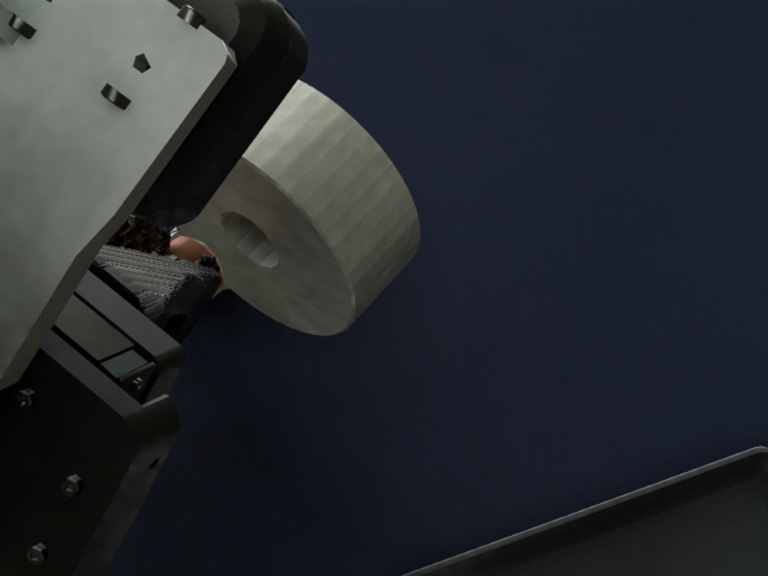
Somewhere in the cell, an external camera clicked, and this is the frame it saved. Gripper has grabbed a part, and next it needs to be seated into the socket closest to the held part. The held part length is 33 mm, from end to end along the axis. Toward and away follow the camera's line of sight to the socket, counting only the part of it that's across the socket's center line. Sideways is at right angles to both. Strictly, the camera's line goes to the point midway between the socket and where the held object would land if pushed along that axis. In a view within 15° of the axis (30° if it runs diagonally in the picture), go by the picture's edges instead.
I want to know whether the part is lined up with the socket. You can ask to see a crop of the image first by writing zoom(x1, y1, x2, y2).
zoom(130, 140, 300, 310)
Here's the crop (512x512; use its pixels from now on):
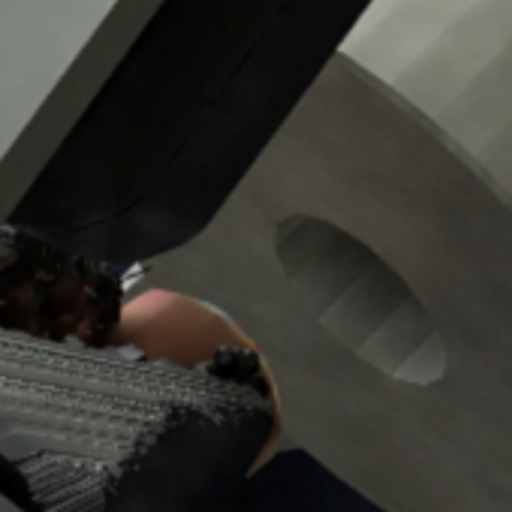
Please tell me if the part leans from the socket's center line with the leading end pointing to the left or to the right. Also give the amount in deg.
Right, 6°
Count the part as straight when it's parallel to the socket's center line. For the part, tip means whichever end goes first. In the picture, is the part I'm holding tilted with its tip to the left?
No
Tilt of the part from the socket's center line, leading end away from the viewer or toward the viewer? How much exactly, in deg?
Away, 9°
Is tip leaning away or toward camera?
away
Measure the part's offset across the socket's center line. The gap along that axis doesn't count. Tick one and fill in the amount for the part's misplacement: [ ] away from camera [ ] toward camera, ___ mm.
Away from camera, 3.9 mm
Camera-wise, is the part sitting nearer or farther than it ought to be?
farther
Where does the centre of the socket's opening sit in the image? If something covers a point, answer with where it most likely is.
[360, 299]
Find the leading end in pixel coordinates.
[223, 361]
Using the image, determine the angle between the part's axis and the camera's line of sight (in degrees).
59°
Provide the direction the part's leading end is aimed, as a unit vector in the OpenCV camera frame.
[0.61, -0.54, 0.58]
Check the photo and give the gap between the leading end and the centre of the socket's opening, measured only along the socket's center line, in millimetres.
10.1 mm
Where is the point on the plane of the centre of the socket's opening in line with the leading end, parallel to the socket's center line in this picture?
[308, 277]
